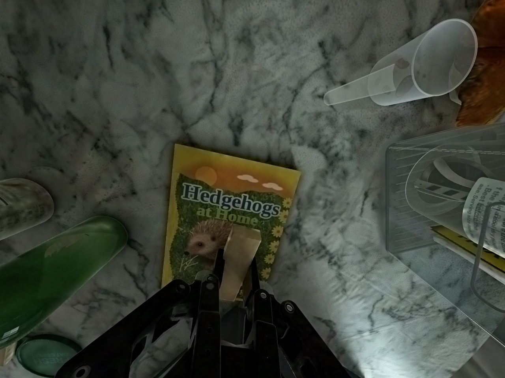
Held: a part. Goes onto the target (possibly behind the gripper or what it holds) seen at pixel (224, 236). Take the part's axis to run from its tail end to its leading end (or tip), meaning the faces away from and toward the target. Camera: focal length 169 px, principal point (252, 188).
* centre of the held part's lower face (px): (234, 258)
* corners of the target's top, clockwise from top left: (174, 143), (301, 171), (260, 303), (160, 291)
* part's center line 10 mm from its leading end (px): (233, 266)
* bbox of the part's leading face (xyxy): [211, 222, 260, 288]
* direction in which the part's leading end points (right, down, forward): [-0.05, -0.35, 0.93]
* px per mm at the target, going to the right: 0.9
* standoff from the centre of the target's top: 36 mm
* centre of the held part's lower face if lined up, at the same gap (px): (220, 257)
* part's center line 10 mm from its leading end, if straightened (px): (233, 265)
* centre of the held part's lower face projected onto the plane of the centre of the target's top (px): (235, 237)
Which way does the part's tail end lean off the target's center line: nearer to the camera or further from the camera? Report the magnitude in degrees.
4 degrees further
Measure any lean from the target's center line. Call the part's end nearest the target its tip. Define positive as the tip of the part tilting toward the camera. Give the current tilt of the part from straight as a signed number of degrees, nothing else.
4
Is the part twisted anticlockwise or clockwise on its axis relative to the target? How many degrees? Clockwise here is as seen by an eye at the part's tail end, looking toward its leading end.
7 degrees clockwise
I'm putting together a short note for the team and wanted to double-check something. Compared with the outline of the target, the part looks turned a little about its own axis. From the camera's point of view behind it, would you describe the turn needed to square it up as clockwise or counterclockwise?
Counterclockwise
